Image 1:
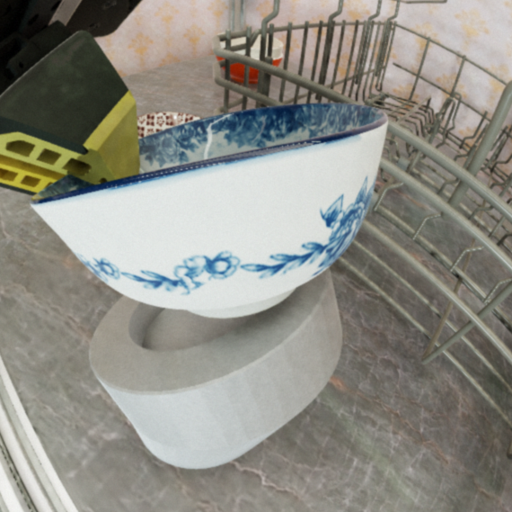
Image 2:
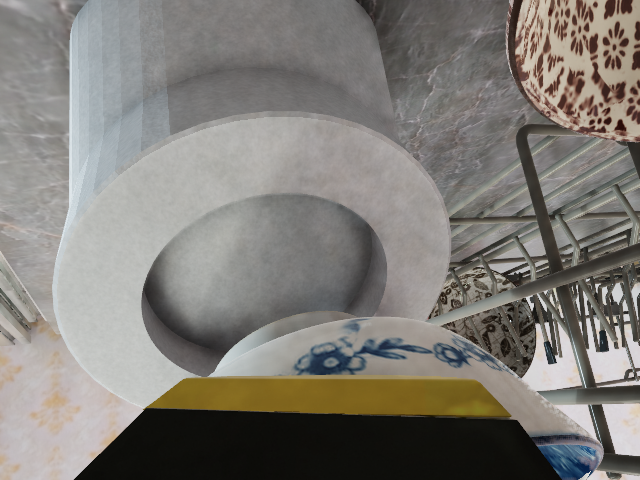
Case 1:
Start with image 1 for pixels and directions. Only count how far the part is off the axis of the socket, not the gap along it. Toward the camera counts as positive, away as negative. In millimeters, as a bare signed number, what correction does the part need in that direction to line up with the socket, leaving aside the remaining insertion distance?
-13.4
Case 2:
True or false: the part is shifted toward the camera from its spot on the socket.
True
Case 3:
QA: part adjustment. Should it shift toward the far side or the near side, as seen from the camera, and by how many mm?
Far side, 13.4 mm
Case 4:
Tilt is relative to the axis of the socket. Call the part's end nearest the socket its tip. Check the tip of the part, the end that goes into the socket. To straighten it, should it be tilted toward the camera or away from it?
Toward the camera
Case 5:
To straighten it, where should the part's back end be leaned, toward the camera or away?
It should be leaned away from the camera.
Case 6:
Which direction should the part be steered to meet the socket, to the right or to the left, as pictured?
It should be steered to the left.
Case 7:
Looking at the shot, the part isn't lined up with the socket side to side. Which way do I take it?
Left
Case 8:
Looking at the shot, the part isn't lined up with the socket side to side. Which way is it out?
Right
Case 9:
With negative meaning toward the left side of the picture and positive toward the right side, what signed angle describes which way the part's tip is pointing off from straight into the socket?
-8°
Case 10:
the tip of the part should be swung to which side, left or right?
right
